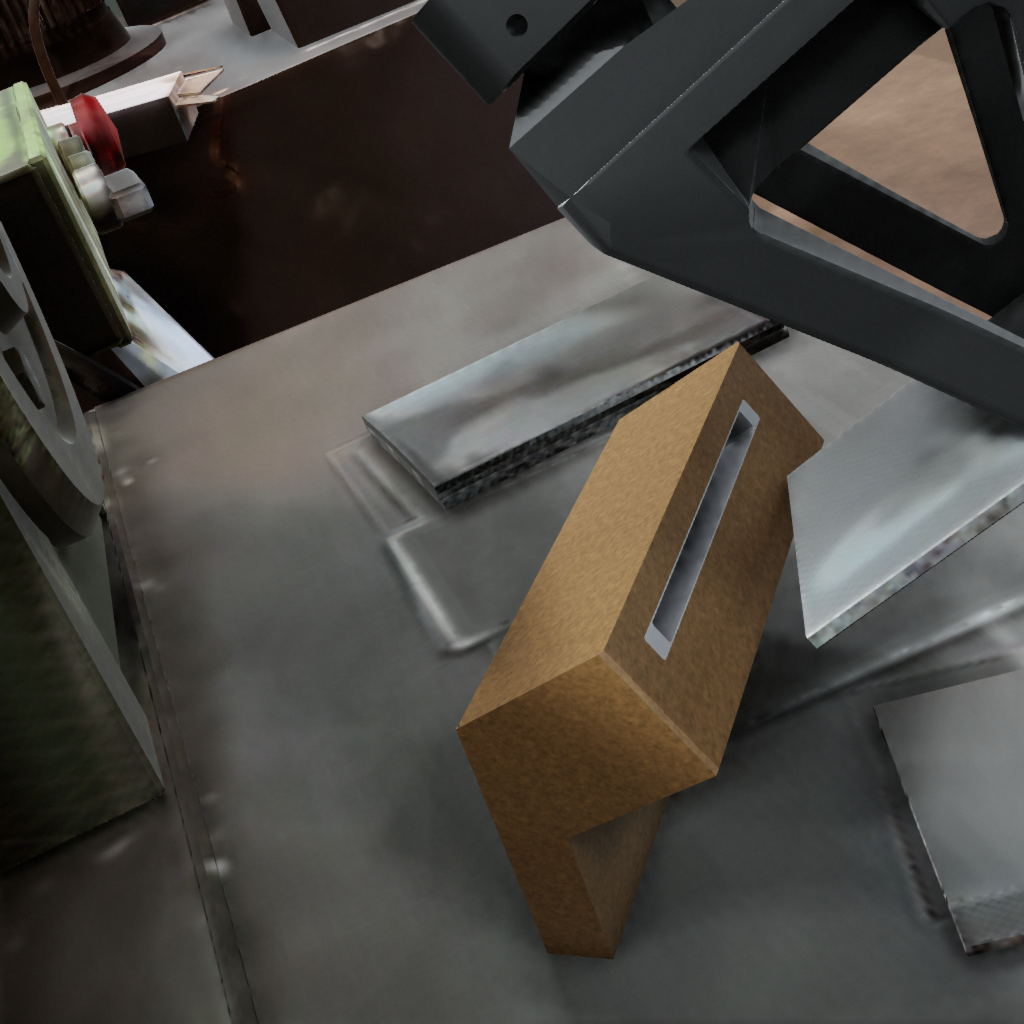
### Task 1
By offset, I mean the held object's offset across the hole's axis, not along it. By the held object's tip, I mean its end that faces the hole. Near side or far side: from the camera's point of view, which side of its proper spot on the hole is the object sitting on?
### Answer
Far side

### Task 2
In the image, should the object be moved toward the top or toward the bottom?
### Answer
Top

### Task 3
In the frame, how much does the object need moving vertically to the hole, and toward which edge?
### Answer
13 mm, toward the top edge

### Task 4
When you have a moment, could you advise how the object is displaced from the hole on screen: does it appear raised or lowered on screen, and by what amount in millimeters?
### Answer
Lowered, 13 mm

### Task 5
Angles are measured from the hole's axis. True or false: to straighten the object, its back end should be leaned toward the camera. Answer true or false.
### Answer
true

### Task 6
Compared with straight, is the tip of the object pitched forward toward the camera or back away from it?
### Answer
The tip is pitched forward toward the camera.

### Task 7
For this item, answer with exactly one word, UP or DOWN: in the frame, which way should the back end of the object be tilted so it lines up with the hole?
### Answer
DOWN

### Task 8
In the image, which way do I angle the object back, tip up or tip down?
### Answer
Tip up
